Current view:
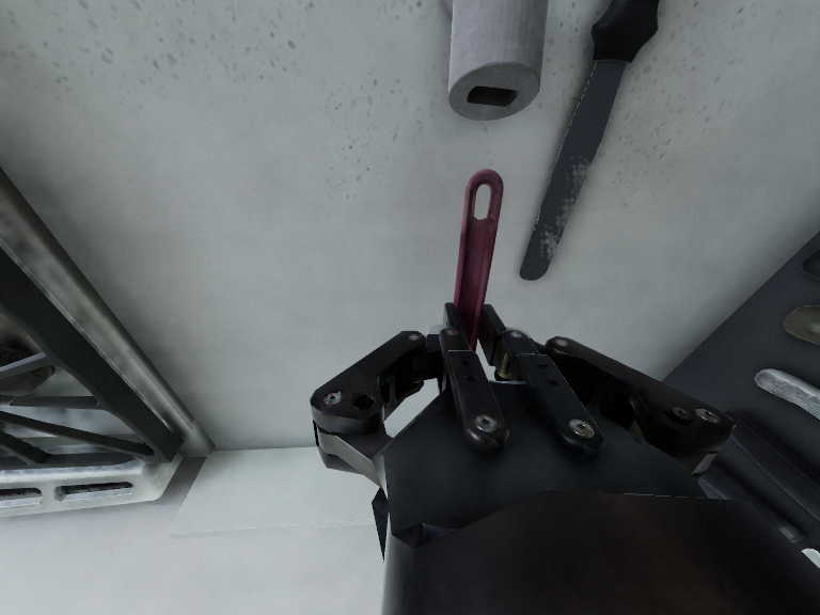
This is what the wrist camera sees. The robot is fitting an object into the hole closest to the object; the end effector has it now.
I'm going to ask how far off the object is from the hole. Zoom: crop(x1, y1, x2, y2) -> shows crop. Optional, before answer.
crop(370, 0, 670, 300)
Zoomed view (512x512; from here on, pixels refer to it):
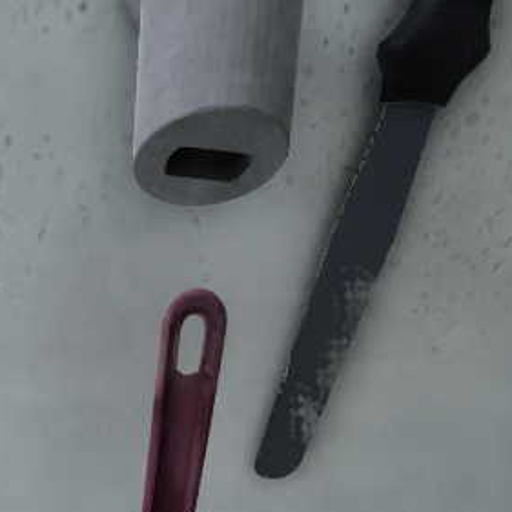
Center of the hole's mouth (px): (207, 165)
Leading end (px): (198, 288)
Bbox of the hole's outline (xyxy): [164, 146, 251, 181]
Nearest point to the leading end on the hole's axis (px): (197, 288)
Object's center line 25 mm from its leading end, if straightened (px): (191, 375)

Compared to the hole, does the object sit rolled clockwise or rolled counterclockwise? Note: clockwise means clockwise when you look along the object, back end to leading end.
Counterclockwise

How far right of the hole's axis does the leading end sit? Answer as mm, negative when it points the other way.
0.1

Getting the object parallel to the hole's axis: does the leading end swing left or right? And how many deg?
3° left

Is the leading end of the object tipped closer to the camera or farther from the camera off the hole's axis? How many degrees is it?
14° closer

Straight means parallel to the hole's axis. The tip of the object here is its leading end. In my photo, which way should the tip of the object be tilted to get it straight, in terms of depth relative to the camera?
Away from the camera
